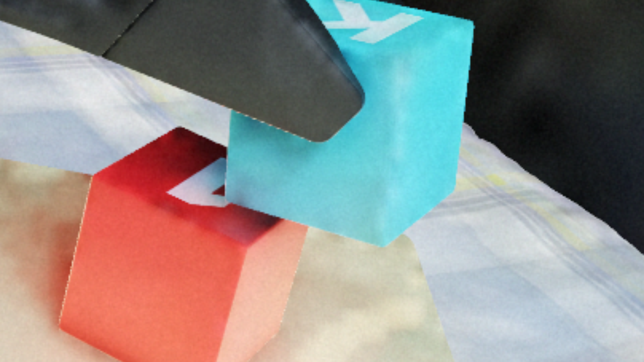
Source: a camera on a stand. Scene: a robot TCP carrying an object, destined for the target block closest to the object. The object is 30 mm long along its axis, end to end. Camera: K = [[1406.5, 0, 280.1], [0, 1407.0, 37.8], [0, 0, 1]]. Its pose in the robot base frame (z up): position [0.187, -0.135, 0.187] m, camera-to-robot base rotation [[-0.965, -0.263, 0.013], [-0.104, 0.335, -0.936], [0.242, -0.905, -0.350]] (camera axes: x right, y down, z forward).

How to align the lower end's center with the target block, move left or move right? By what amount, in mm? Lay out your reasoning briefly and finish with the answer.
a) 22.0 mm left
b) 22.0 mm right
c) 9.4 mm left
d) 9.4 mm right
Lower end at [341, 197], target block at [209, 180]
Gap along the axis ≈ 4.0 mm
Pushed straight on, it lands at [335, 218]
Its miss has a component of 131.3 px right
Scale that way ≈ 5.98 px/mm
Offset = 131.3 / 5.98 = 22.0 mm
Answer: a
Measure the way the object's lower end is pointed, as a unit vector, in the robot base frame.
[-0.18, 0.06, -0.98]
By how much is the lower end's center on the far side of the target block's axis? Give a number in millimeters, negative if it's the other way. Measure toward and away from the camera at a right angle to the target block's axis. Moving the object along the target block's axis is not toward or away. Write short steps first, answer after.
Lower end at [341, 197], target block at [209, 180]
Gap along the axis ≈ 4.0 mm
Pushed straight on, it lands at [335, 218]
Its miss has a component of 1.8 px to the near side
Scale that way ≈ 2.72 px/mm
Offset = 1.8 / 2.72 = 0.7 mm
Answer: -0.7
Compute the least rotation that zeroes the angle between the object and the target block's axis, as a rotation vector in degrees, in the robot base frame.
[-3, -10, 0]
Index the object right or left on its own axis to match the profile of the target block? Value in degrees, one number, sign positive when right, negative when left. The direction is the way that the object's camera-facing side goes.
+4
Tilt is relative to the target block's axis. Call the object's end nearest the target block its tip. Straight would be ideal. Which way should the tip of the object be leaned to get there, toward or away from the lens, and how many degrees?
Away from the lens, 3°
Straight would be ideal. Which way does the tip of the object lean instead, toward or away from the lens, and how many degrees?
Toward the lens, 3°
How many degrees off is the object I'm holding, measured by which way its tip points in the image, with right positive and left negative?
10°
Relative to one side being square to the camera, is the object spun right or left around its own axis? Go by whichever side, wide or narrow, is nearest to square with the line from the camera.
Left
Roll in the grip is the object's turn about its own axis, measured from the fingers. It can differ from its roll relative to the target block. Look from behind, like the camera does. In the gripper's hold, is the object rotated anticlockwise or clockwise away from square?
It's rotated clockwise by 10 degrees.
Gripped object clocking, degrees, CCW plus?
-10°
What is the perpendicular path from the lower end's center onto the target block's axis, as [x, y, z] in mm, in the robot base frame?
[22.0, -1.0, 0.0]
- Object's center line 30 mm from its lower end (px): [357, 23]
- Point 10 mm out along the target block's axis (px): [223, 128]
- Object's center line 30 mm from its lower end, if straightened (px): [390, 33]
